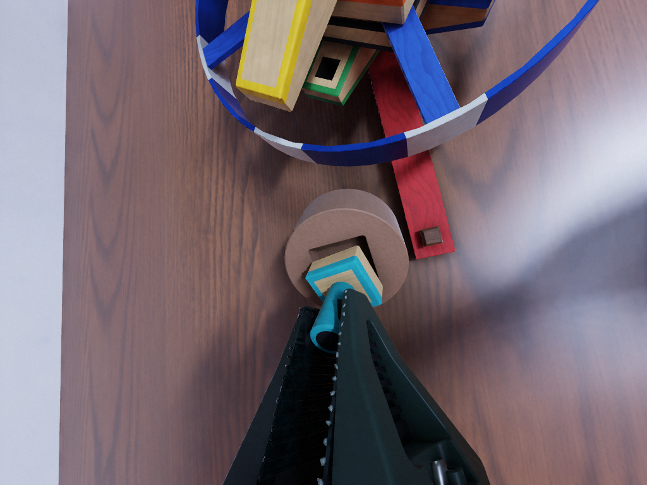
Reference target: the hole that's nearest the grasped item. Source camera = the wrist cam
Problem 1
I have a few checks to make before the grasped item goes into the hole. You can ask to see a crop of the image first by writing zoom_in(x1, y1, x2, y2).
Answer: zoom_in(270, 190, 460, 380)
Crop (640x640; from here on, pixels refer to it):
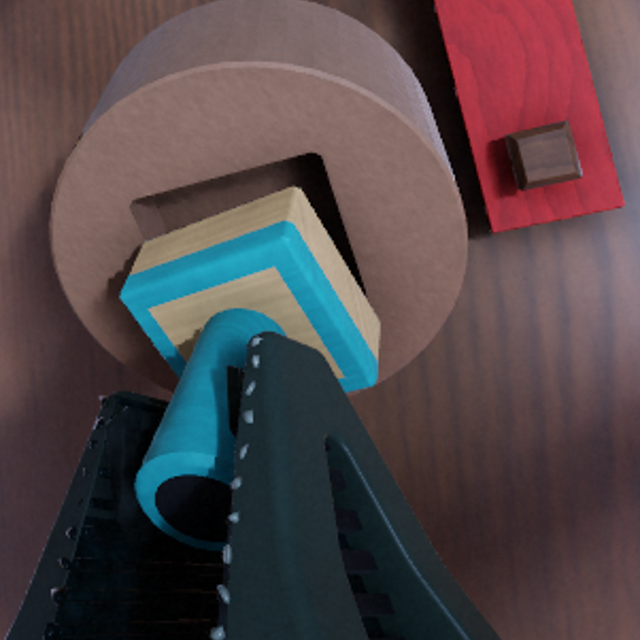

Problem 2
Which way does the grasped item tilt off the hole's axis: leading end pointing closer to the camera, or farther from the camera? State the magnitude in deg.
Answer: Closer, 4°

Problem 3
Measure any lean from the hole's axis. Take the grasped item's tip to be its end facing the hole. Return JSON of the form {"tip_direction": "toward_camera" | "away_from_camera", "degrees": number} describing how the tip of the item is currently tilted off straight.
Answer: {"tip_direction": "toward_camera", "degrees": 4}

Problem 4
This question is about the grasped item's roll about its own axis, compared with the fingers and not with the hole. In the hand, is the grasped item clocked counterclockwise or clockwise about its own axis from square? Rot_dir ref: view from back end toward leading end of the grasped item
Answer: Clockwise

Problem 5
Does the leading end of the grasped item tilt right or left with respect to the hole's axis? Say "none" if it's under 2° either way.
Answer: Right

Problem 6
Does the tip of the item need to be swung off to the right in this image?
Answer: No.

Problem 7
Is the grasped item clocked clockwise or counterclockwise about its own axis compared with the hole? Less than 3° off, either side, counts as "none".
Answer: Counterclockwise

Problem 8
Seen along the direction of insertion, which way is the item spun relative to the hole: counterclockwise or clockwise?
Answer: It's spun counterclockwise.
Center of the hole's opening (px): [251, 258]
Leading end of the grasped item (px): [260, 281]
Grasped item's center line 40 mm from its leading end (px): [214, 464]
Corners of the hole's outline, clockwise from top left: [126, 201], [319, 149], [373, 313], [194, 351]
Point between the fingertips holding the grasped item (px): [202, 359]
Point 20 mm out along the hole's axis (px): [245, 329]
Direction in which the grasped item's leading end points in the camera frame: [0.24, -0.52, 0.82]
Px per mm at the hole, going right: 5.6
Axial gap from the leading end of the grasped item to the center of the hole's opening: 5.4 mm
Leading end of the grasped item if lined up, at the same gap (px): [250, 276]
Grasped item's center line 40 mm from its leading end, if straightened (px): [248, 457]
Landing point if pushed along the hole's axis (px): [262, 263]
